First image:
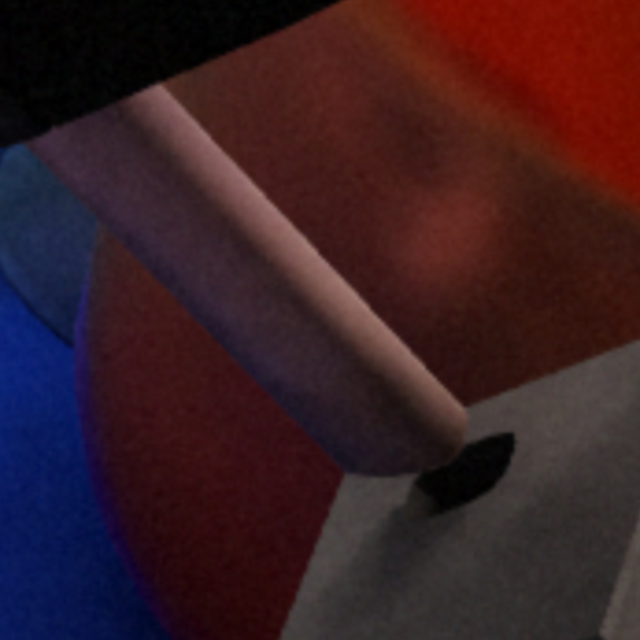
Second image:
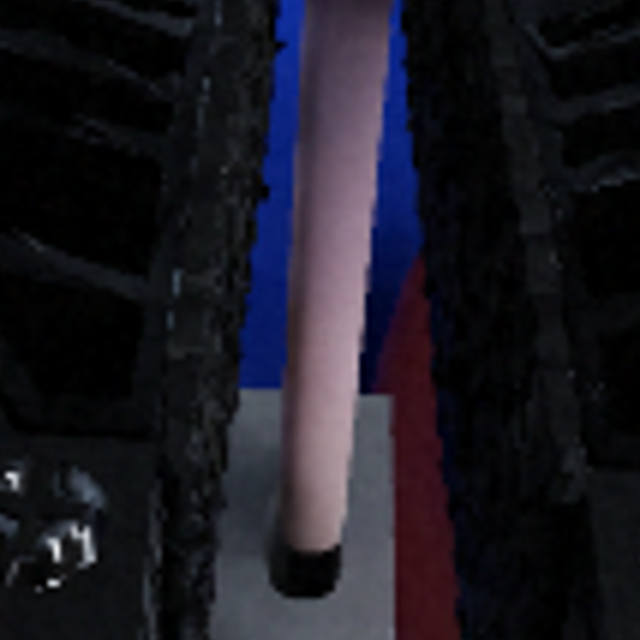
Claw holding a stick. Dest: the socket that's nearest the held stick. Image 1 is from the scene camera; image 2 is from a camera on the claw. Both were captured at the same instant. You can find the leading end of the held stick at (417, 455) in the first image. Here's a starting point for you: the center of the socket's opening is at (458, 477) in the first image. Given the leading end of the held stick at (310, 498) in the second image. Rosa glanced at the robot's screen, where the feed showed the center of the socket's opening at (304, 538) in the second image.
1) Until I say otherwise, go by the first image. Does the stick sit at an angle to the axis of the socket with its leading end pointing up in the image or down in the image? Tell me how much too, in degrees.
down, 8 degrees
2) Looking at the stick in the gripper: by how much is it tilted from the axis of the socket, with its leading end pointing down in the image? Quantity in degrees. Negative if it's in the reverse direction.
+8
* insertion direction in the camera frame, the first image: [0.75, 0.55, 0.36]
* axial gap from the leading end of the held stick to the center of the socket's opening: 3.1 mm
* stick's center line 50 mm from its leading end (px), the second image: (339, 106)
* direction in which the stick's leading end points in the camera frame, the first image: [0.61, 0.61, 0.50]
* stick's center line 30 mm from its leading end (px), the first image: (177, 204)
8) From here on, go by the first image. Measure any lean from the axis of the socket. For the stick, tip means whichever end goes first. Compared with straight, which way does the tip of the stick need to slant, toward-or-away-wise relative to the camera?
Toward the camera
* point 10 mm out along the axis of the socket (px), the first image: (362, 405)
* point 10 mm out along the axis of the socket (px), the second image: (306, 453)
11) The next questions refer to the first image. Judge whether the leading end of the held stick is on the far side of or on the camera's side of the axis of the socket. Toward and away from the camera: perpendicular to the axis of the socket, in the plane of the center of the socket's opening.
far side
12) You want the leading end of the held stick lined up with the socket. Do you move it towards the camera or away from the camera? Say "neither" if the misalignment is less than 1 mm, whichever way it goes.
towards
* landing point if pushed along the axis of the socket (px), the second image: (309, 523)
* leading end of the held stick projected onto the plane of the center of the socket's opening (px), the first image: (447, 477)
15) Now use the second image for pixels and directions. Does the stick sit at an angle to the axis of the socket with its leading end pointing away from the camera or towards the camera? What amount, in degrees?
away, 12 degrees
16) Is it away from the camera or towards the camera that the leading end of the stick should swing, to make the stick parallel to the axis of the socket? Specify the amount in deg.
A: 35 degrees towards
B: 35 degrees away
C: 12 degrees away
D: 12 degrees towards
D
